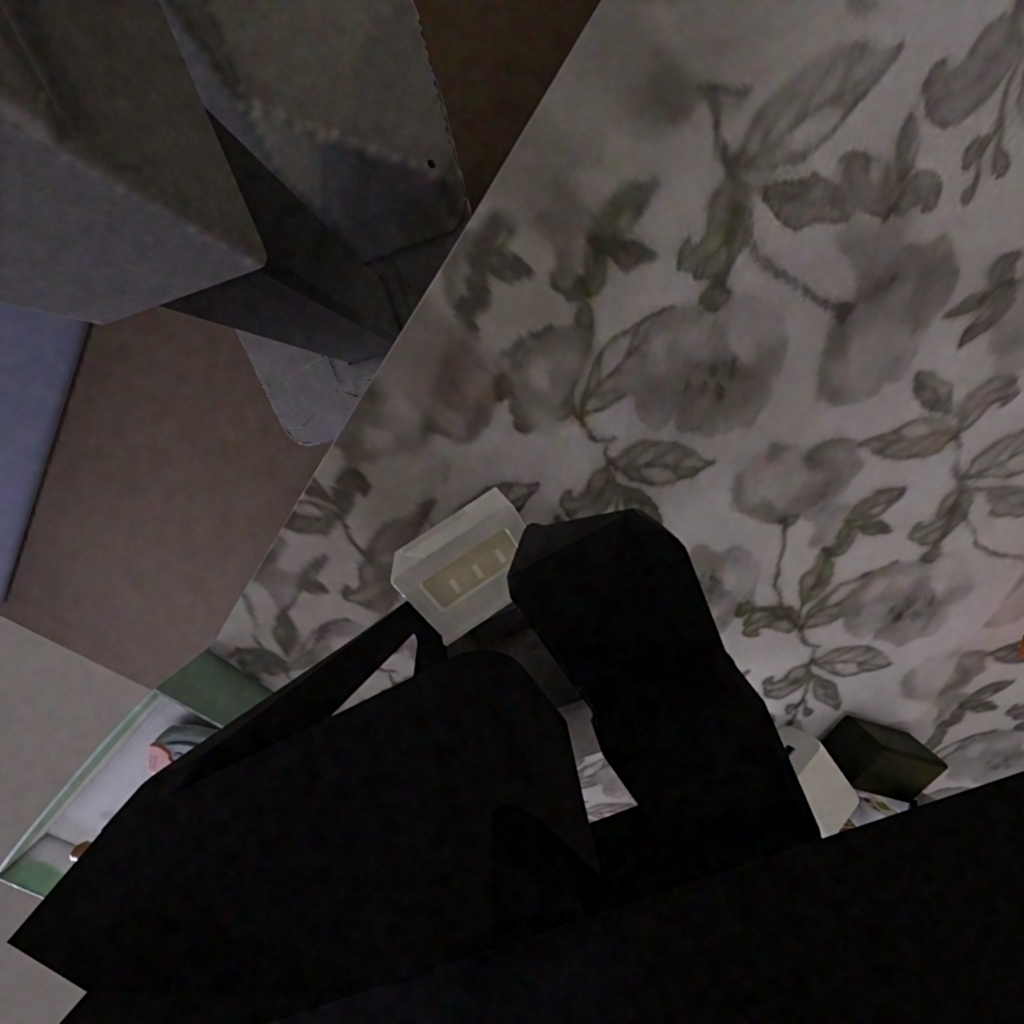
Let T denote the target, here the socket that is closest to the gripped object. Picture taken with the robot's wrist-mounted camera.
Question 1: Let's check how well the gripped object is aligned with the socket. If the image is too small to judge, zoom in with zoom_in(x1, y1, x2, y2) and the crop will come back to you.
zoom_in(360, 460, 690, 790)
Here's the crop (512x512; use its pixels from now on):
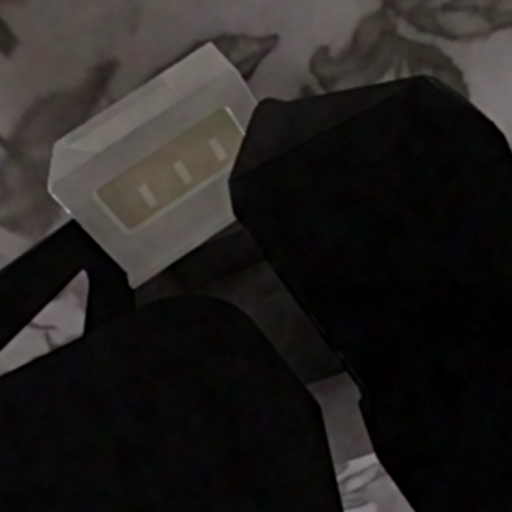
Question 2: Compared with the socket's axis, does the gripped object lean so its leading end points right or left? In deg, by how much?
6° right
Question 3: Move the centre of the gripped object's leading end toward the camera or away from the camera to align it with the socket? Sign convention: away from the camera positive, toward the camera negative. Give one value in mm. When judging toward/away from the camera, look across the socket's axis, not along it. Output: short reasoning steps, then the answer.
Leading end at [207, 204], socket at [242, 262]
Gap along the axis ≈ 16.3 mm
Pushed straight in, it lands at [234, 251]
Its miss has a component of 13.6 px away from the camera
Scale that way ≈ 2.21 px/mm
Offset = 13.6 / 2.21 = 6.2 mm
Final answer: -6.2
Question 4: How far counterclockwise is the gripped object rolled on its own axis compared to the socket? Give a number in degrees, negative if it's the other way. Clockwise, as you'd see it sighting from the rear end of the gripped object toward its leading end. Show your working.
Across its leading end, its midline runs from [129, 257] to [284, 153]
Matched to the socket, that would run from [130, 241] to [290, 165]
So it's rolled about 14° counterclockwise
Final answer: 14
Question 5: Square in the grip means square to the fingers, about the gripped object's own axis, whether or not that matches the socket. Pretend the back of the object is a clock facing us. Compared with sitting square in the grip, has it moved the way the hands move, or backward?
It has moved backward, 12°.
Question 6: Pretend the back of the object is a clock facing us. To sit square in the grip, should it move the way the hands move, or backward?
It should move the way the hands move, 12°.
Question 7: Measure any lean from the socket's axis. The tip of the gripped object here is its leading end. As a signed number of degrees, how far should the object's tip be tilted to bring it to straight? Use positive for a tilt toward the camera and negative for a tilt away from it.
+8°
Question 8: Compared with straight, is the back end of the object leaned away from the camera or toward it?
Toward the camera
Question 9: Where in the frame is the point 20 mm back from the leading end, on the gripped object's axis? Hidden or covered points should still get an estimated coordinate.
[166, 150]
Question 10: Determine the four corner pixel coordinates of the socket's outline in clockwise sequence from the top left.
[162, 261], [327, 194], [349, 264], [143, 342]
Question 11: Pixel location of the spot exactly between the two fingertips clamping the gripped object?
[191, 172]
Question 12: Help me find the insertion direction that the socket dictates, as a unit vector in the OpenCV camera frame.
[0.44, 0.86, 0.27]
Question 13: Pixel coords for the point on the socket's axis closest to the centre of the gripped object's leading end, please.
[214, 214]
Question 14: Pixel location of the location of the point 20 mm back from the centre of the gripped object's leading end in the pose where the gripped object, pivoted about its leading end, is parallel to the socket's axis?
[171, 141]
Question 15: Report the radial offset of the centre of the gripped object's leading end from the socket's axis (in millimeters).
6.2
